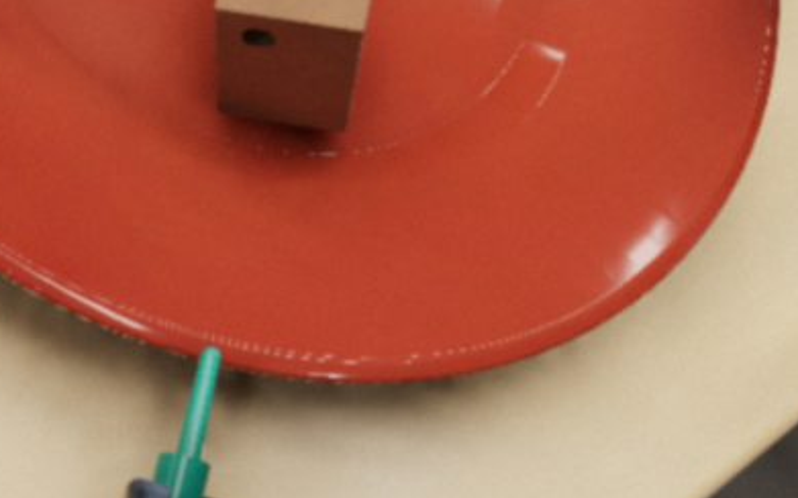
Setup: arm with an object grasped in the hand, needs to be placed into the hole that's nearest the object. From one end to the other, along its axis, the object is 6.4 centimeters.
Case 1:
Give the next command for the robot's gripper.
Swing the object's tail end 2.4° nearer to the camera, pivoting on its leading end. Shift the object 4 mm to the left and 4 mm nearer to the camera. Then guide it straight in.
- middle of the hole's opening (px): [258, 37]
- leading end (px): [212, 348]
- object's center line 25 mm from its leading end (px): [182, 479]
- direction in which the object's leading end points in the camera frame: [0.21, -0.94, 0.26]
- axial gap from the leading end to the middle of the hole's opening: 64 mm
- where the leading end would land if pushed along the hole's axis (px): [273, 53]
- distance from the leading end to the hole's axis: 5 mm
